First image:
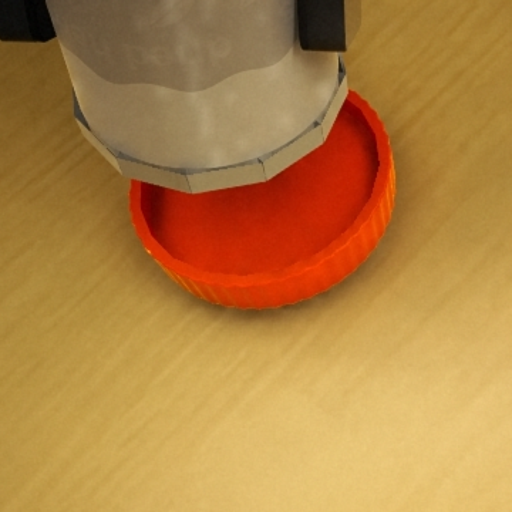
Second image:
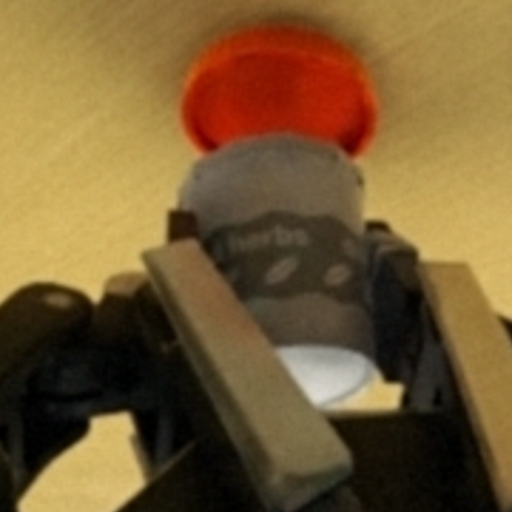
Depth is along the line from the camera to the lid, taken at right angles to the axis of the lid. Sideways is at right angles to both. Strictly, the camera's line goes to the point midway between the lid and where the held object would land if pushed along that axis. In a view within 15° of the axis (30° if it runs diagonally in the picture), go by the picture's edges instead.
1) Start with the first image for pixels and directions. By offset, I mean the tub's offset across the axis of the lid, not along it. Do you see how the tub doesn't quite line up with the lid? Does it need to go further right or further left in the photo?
It needs to go further right.

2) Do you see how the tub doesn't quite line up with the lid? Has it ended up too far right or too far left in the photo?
It's ended up too far left.

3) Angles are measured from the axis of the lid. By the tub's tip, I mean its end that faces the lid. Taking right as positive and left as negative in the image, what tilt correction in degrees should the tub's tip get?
8°

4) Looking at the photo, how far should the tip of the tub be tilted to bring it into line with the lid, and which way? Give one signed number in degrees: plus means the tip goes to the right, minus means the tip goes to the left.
8°

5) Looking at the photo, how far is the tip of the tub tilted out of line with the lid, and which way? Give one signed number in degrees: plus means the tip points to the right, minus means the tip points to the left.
-8°
